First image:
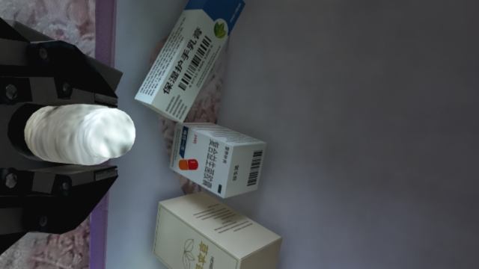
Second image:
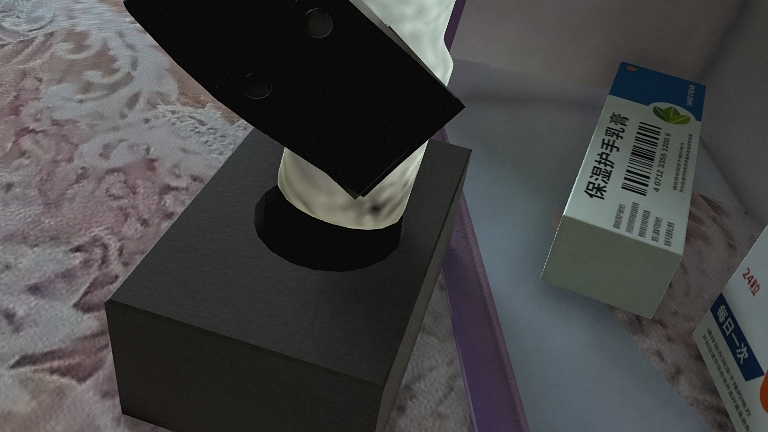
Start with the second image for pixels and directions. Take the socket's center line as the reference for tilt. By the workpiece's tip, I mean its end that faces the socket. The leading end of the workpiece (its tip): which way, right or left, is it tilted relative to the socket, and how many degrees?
Left, 10°
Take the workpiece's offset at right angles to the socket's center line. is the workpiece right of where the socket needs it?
yes
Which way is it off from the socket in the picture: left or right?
Right
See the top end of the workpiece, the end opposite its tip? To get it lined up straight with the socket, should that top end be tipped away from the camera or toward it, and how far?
Toward the camera, 16 degrees.
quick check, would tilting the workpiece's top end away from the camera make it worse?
yes
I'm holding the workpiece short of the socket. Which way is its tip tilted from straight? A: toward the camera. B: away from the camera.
A
